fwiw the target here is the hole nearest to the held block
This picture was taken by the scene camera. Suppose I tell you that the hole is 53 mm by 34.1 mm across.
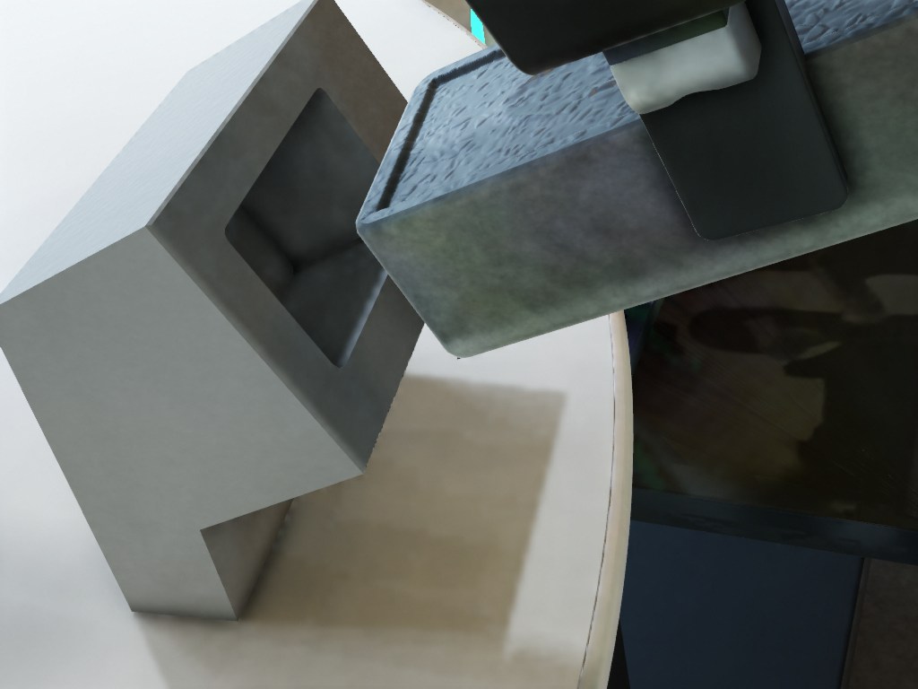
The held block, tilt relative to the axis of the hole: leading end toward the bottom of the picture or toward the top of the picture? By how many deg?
up, 3.5°

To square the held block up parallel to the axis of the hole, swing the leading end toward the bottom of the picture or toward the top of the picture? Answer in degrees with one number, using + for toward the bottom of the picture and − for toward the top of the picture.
+3.5

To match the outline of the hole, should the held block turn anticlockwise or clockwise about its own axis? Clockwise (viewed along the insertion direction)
clockwise

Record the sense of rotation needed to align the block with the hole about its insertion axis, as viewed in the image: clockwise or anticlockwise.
clockwise

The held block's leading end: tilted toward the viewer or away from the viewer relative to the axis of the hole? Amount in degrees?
toward, 1.1°

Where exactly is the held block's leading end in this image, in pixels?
(429, 216)

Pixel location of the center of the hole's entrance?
(329, 221)

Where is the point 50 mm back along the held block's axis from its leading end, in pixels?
(681, 119)

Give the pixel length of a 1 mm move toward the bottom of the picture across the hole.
5.3

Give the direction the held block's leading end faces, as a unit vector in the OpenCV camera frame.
[-0.83, 0.26, 0.49]

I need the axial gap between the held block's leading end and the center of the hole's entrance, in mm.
20.8 mm

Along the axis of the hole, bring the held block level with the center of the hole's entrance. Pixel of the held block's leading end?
(343, 256)

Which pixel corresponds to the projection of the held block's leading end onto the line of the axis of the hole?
(415, 180)

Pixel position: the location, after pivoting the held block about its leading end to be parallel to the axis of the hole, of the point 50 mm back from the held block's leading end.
(673, 102)
